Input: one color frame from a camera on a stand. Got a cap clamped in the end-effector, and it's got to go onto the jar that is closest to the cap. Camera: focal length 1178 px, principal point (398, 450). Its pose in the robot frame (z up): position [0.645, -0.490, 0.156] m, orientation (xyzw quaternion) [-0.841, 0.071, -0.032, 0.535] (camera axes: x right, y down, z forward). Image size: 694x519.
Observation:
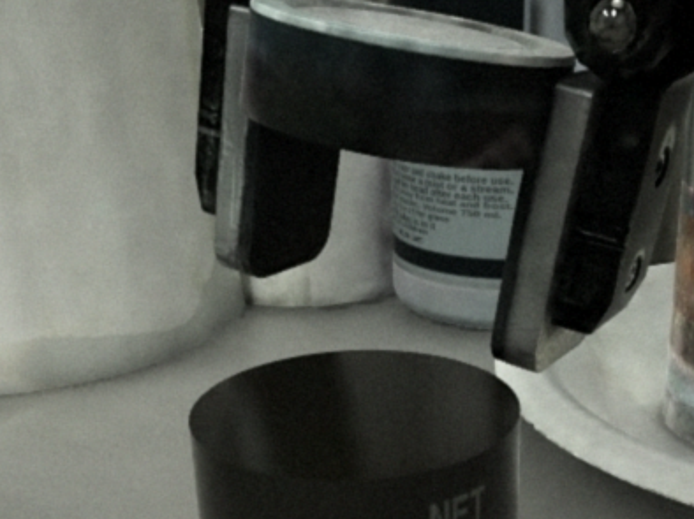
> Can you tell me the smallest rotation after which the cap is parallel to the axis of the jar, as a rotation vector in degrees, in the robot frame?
[-2, -10, 0]

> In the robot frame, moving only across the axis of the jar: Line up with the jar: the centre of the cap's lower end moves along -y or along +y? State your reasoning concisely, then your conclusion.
Move right ≈ -6.5 mm, along [0.99, -0.13, 0.00]
Move to the far side ≈ -20.5 mm, along [0.13, 0.99, 0.00]
y: -6.5 × -0.13 + -20.5 × 0.99 = -19.4 mm
Final answer: -y

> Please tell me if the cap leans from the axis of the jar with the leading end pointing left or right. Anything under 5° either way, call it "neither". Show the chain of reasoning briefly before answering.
Leading end at (398, 128)
10 mm back along its center line: (411, 47)
If it were straight, that would be at (396, 45)
The difference has a component of 14.6 px right
At about 8.1 px/mm, that's 14.6 / 8.1 = 1.8 mm
Its top leans asin(1.8 / 10) = 10° that way, so its leading end points left
Final answer: left

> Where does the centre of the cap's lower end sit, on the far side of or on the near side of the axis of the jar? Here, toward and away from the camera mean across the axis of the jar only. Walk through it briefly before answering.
Leading end at (398, 128), jar at (355, 406)
Gap along the axis ≈ 29.4 mm
Pushed straight on, it lands at (403, 346)
Its miss has a component of 58.1 px to the far side
Scale that way ≈ 2.83 px/mm
Offset = 58.1 / 2.83 = 20.5 mm
Final answer: far side

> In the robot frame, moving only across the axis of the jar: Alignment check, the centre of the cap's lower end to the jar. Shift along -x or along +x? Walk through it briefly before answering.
Move right ≈ -6.5 mm, along [0.99, -0.13, 0.00]
Move to the far side ≈ -20.5 mm, along [0.13, 0.99, 0.00]
x: -6.5 × 0.99 + -20.5 × 0.13 = -9.1 mm
Final answer: -x

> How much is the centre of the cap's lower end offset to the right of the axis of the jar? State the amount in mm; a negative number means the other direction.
+6.5

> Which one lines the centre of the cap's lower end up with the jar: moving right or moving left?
left

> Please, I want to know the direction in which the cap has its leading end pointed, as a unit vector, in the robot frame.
[-0.18, 0.03, -0.98]

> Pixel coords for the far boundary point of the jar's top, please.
(356, 348)

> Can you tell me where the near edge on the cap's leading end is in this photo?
(403, 161)

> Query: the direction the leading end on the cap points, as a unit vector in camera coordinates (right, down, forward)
[-0.16, 0.89, 0.42]

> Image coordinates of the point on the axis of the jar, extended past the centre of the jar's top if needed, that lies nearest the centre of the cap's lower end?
(345, 163)
